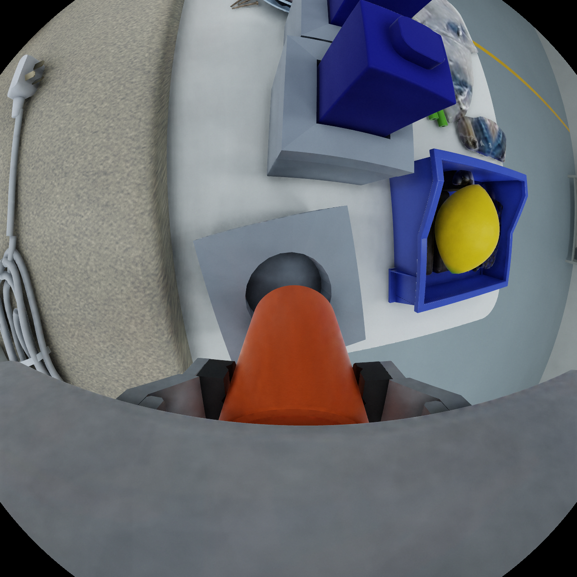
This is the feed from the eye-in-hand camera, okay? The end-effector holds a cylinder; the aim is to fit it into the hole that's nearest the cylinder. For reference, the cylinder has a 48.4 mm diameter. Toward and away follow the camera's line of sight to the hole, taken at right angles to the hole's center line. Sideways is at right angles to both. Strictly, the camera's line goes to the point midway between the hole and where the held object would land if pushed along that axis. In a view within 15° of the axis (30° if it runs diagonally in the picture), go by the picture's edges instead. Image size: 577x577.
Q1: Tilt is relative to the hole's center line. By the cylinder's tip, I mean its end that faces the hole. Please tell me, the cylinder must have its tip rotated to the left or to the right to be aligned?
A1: To the left.

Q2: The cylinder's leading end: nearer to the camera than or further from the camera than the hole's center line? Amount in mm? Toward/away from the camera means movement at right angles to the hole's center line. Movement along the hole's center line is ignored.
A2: 13.0 mm further

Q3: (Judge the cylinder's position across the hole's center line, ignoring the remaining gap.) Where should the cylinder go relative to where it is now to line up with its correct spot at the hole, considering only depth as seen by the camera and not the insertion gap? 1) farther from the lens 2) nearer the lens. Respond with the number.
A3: 2

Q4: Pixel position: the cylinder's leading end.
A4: (294, 324)

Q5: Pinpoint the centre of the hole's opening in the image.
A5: (289, 296)

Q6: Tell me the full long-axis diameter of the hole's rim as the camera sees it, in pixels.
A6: 87

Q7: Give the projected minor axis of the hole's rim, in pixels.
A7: 82

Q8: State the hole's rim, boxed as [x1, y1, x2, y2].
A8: [245, 252, 331, 336]

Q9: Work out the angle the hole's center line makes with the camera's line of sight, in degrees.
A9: 20

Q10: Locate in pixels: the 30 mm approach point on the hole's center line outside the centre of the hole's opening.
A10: (301, 314)

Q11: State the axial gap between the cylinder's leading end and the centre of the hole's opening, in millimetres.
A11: 8.3

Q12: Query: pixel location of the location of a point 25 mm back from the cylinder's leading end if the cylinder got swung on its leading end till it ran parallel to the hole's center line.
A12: (304, 343)

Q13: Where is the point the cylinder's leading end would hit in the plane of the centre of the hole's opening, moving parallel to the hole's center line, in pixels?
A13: (291, 318)
